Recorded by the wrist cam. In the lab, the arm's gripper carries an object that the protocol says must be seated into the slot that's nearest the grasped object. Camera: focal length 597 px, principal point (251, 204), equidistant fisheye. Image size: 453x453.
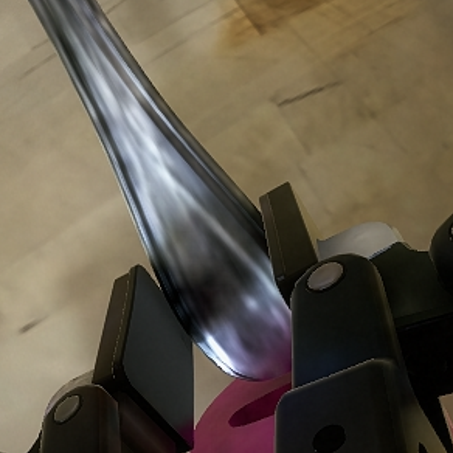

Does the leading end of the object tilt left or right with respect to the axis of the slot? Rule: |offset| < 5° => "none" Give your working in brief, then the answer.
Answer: Leading end at (287, 372)
50 mm back along its center line: (164, 173)
If it were straight, that would be at (168, 170)
The difference has a component of 4.6 px left
At about 5.01 px/mm, that's 4.6 / 5.01 = 0.9 mm
Its back end leans asin(0.9 / 50) = 1° that way, so its leading end points right
Answer: none

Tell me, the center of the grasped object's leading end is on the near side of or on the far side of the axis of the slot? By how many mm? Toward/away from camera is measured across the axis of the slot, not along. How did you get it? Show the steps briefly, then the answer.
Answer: Leading end at (287, 372), slot at (296, 392)
Gap along the axis ≈ 2.2 mm
Pushed straight in, it lands at (291, 380)
Its miss has a component of 12.2 px to the far side
Scale that way ≈ 2.01 px/mm
Offset = 12.2 / 2.01 = 6.1 mm
Answer: far side, 6.1 mm
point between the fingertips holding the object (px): (224, 267)
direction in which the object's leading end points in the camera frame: [0.50, 0.85, 0.15]
